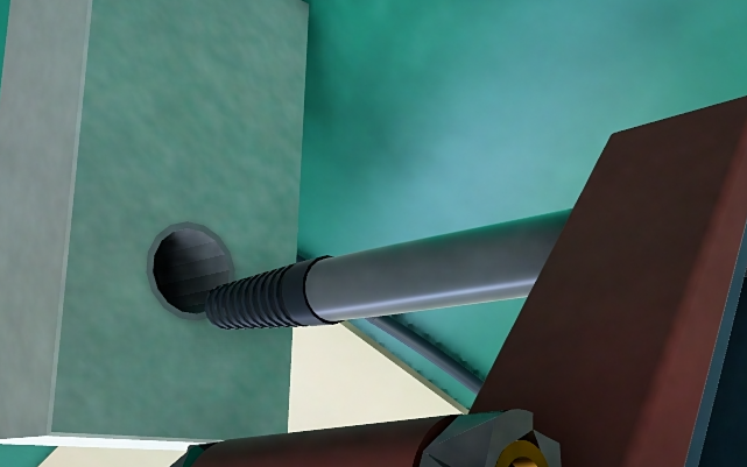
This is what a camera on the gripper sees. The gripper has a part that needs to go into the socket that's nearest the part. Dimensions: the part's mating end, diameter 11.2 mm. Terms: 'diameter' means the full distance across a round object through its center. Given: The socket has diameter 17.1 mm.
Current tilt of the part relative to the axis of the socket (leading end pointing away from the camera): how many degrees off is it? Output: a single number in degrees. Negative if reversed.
0
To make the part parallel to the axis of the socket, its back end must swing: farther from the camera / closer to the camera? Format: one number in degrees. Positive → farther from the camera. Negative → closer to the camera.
0
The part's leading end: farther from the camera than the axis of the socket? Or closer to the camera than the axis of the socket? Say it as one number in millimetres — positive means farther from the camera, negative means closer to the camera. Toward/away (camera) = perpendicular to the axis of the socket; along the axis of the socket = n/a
-5.4
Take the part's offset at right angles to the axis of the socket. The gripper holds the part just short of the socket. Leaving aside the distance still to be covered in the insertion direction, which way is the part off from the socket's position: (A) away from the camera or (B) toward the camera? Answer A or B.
B
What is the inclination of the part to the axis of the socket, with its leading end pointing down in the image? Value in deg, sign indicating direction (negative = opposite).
-1
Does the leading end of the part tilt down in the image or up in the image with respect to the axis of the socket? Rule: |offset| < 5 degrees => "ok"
ok
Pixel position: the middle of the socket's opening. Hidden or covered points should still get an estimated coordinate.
(192, 271)
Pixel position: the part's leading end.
(221, 307)
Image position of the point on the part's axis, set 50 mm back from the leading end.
(409, 276)
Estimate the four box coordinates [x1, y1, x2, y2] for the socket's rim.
[153, 229, 228, 313]
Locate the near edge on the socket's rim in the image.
(153, 278)
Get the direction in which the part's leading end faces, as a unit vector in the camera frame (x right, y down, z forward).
[-0.80, 0.11, 0.59]
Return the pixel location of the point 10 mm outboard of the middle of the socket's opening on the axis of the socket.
(222, 264)
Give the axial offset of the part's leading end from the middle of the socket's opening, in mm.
14.2 mm
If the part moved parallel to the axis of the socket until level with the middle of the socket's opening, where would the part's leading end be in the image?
(178, 315)
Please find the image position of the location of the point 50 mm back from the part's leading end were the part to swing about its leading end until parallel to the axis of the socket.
(410, 273)
